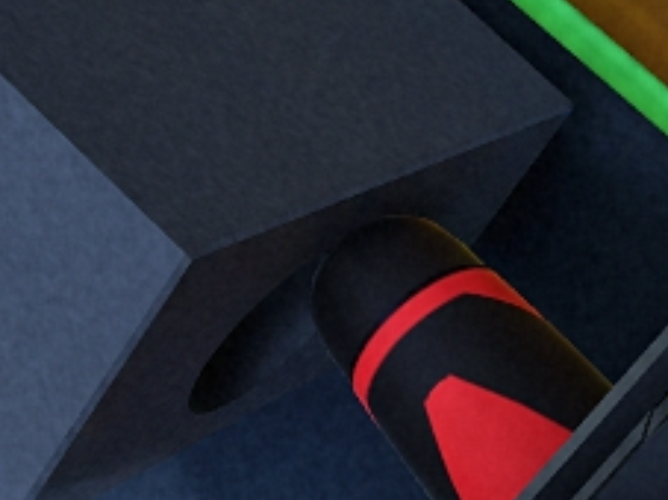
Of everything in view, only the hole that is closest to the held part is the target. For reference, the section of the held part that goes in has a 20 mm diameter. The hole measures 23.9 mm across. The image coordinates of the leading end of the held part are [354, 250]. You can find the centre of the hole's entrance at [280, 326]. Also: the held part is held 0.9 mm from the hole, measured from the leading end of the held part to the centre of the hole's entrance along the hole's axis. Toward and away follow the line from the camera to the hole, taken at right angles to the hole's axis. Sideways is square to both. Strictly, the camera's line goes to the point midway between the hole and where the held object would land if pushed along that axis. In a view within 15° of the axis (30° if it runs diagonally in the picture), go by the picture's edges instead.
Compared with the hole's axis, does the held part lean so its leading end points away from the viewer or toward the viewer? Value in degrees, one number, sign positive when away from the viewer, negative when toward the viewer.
13
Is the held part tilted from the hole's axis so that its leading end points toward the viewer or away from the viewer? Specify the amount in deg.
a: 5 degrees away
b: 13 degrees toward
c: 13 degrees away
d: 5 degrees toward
c
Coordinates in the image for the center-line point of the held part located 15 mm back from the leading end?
[441, 350]
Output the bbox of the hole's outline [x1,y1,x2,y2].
[188, 241, 365, 413]
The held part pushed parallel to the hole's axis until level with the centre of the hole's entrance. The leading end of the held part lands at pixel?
[348, 244]
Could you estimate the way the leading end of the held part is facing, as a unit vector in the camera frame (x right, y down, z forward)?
[-0.67, -0.63, 0.39]
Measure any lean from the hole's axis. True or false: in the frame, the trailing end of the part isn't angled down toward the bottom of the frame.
False
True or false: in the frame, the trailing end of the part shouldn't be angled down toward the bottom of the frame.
True
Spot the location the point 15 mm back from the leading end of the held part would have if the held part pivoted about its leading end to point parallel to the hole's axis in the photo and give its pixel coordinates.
[458, 349]
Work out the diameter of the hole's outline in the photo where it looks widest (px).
240 px
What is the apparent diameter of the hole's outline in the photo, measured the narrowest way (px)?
61 px
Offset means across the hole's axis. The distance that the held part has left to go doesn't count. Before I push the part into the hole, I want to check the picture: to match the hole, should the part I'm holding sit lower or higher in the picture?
lower
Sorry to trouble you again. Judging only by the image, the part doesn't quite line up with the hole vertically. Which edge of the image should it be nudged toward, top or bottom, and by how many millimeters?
Bottom, 11 mm
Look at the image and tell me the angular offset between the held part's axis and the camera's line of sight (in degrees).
61 degrees
